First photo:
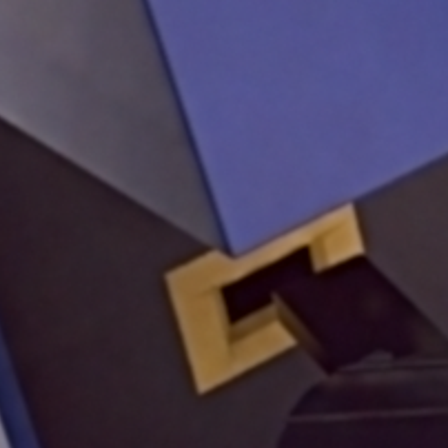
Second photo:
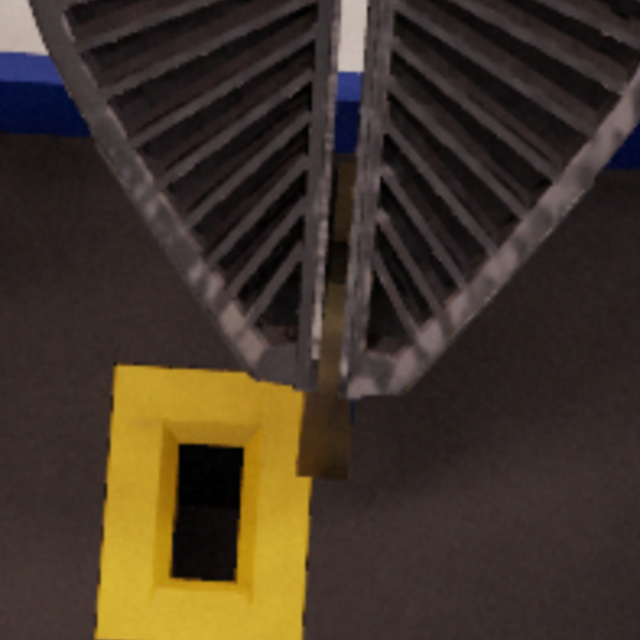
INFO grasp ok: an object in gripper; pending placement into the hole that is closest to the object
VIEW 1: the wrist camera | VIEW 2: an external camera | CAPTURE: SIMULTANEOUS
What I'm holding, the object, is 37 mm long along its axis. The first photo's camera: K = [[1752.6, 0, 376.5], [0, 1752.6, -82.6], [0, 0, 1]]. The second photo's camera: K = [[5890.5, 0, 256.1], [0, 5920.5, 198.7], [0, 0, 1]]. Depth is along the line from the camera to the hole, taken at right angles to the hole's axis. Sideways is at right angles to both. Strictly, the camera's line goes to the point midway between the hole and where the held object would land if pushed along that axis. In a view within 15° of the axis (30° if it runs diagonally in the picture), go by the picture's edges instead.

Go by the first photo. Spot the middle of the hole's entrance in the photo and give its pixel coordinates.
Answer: x=274, y=289
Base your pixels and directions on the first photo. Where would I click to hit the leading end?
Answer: x=320, y=287
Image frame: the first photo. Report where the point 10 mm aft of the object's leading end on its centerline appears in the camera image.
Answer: x=359, y=327
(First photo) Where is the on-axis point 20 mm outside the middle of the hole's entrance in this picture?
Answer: x=355, y=360
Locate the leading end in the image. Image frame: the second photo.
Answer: x=326, y=418
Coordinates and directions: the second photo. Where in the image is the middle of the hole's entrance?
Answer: x=207, y=506
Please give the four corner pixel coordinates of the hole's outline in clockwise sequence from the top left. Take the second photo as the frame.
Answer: x=169, y=425, x=256, y=431, x=246, y=587, x=157, y=581
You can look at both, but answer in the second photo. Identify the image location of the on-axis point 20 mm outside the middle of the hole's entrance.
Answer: x=209, y=415
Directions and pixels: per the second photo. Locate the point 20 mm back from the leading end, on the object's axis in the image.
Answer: x=336, y=305
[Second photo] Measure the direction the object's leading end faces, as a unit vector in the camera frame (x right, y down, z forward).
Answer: [-0.03, 0.49, 0.87]
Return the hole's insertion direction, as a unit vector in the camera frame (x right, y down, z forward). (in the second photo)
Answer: [-0.02, 0.43, 0.90]
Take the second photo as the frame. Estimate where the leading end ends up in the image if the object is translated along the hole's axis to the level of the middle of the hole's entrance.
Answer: x=321, y=499
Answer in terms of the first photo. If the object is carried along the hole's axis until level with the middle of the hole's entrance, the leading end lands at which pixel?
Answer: x=248, y=226
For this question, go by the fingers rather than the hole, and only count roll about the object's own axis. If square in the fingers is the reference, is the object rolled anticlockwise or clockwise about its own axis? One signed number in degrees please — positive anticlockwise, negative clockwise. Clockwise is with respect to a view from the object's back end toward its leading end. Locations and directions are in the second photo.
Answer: -1
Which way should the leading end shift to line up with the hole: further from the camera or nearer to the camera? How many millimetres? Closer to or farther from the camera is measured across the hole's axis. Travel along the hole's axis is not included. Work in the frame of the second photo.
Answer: Nearer, 1.1 mm
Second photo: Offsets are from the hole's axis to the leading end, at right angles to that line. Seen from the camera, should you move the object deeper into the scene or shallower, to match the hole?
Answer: Shallower
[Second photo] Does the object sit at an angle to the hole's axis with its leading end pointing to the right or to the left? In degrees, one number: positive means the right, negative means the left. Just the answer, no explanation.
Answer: -1
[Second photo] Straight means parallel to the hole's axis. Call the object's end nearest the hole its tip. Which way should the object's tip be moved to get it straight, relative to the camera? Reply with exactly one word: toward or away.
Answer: away
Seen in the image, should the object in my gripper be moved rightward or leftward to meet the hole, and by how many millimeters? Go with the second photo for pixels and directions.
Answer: Leftward, 9.9 mm
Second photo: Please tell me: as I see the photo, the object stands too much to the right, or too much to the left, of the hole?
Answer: Too much to the right
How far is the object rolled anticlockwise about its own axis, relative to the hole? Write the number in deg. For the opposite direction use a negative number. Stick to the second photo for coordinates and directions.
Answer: -1
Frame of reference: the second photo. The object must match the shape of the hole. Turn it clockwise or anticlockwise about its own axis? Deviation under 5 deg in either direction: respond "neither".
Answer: neither
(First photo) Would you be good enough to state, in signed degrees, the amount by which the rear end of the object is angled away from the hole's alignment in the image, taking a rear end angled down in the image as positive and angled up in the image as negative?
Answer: +3°
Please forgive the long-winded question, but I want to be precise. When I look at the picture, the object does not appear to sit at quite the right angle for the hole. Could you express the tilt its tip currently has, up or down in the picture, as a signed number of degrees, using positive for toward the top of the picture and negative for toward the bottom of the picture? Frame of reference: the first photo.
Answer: +3°
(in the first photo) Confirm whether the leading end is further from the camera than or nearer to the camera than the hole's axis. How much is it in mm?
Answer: Nearer, 9.3 mm
